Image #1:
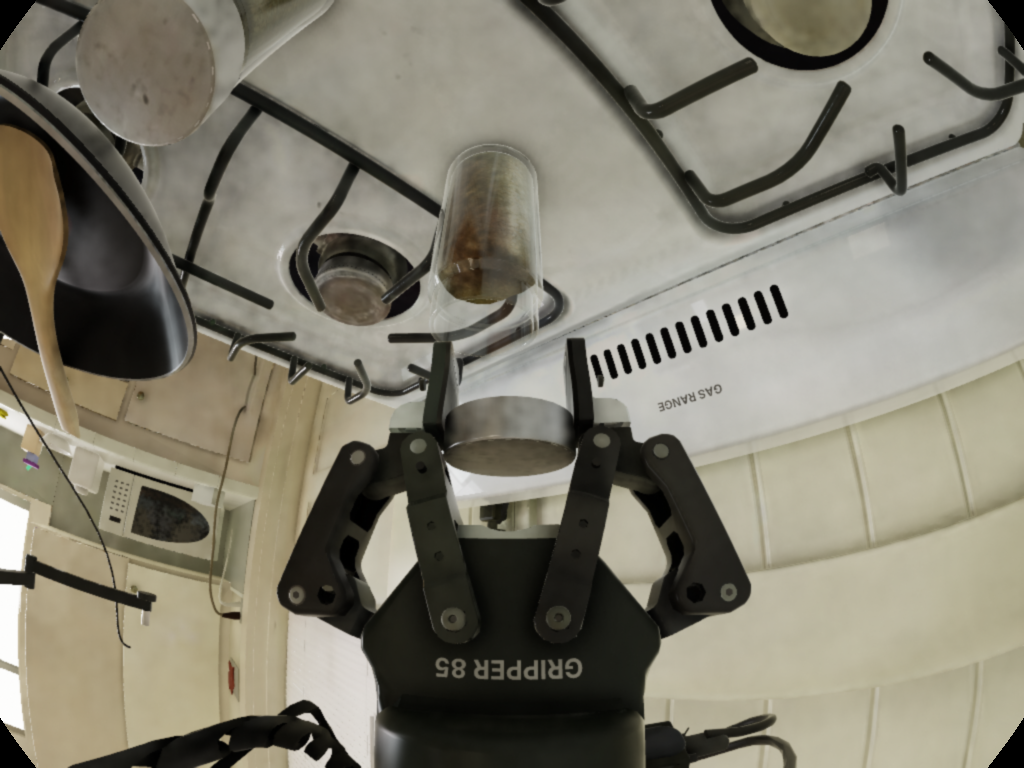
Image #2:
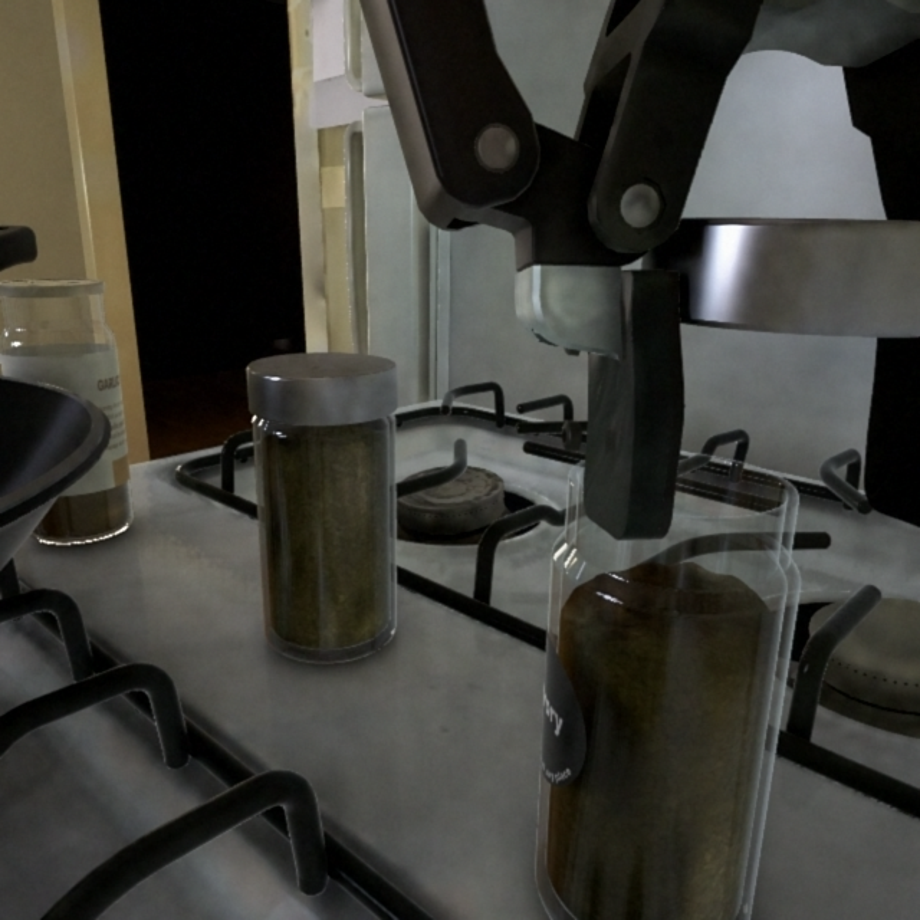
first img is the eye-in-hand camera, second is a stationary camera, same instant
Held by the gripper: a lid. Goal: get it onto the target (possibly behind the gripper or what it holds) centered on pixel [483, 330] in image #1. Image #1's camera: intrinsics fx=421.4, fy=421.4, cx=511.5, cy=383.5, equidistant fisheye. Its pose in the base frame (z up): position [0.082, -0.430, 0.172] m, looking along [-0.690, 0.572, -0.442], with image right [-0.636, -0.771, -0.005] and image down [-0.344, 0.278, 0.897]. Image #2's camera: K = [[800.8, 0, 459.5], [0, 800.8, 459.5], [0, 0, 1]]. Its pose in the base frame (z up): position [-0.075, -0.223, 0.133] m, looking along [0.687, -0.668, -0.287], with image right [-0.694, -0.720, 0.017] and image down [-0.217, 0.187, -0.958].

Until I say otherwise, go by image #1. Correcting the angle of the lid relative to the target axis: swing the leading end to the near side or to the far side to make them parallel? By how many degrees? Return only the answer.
1° to the near side

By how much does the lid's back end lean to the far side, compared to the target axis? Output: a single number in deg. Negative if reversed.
-1

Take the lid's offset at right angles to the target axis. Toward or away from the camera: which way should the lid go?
Toward the camera

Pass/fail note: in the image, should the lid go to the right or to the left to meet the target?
To the left

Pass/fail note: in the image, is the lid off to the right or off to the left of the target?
Off to the right
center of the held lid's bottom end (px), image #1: (509, 422)
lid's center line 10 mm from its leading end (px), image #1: (509, 449)
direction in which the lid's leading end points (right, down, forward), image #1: [0.00, -0.89, 0.46]
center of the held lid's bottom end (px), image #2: (790, 319)
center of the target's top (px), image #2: (680, 480)
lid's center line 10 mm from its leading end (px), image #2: (799, 250)
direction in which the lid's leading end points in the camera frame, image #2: [-0.02, 0.96, 0.27]
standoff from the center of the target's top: 29.5 mm
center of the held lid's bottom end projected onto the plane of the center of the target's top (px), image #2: (765, 505)
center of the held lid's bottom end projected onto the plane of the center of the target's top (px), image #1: (510, 349)

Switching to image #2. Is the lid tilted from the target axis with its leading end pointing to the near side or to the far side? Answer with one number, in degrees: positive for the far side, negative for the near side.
-1

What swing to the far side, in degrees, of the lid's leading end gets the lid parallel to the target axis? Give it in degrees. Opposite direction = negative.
1
